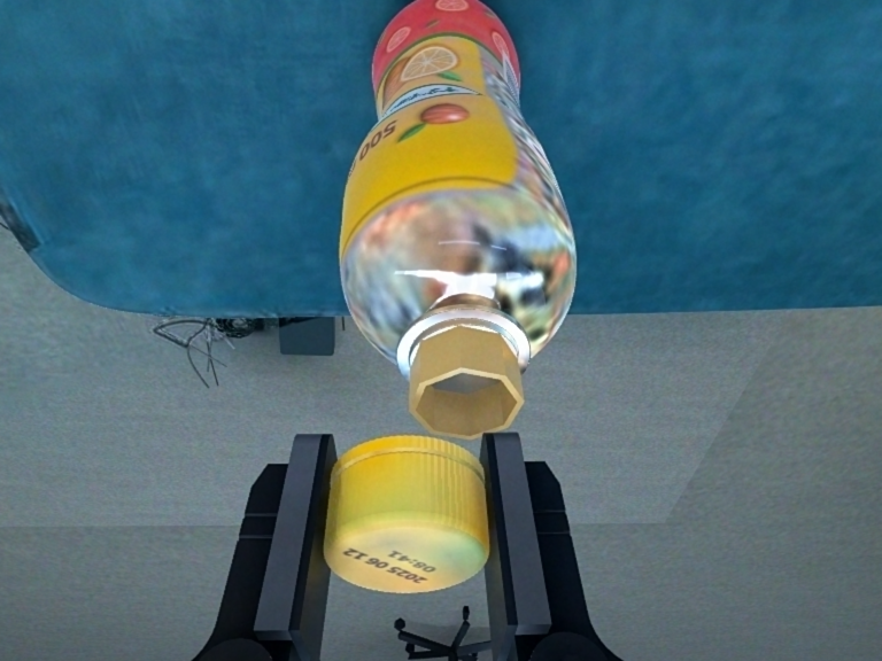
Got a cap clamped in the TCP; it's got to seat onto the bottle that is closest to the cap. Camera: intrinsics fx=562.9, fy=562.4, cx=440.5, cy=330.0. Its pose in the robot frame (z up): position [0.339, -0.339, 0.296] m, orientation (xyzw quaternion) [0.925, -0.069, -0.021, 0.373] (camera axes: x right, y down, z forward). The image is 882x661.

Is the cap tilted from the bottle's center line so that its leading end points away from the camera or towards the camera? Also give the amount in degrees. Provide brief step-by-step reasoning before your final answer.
If it were straight, the cap would be seen about 59° from end-on
It's seen about 58° from end-on
Its back end leans 59 - 58 = 1° towards the camera, so its leading end points away from the camera
=> 1° away
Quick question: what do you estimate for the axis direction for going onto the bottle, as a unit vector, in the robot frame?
[0.00, 0.00, -1.00]
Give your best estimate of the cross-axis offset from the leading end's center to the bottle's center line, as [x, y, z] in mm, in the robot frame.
[12.5, 0.2, 0.0]
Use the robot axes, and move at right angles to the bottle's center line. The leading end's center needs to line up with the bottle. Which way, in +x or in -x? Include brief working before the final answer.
Move right ≈ 12.4 mm, along [0.99, -0.14, 0.00]
Move away from the camera ≈ -1.9 mm, along [-0.14, -0.99, 0.00]
x: 12.4 × 0.99 + -1.9 × -0.14 = 12.5 mm
=> +x
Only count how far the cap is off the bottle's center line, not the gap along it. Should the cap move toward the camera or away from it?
toward
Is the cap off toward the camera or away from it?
away
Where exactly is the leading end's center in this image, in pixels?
(408, 479)
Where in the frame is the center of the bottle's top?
(466, 406)
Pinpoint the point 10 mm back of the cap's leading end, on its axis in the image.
(407, 526)
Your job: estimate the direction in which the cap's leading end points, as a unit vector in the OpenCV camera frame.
[-0.03, -0.69, 0.72]
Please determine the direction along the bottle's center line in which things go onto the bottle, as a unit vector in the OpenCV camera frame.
[-0.01, -0.69, 0.72]
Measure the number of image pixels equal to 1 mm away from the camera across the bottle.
2.8
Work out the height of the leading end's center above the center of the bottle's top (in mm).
17.0
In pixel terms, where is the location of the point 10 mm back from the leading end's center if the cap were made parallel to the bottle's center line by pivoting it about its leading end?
(406, 526)
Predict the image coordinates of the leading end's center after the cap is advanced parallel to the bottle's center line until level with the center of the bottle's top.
(410, 412)
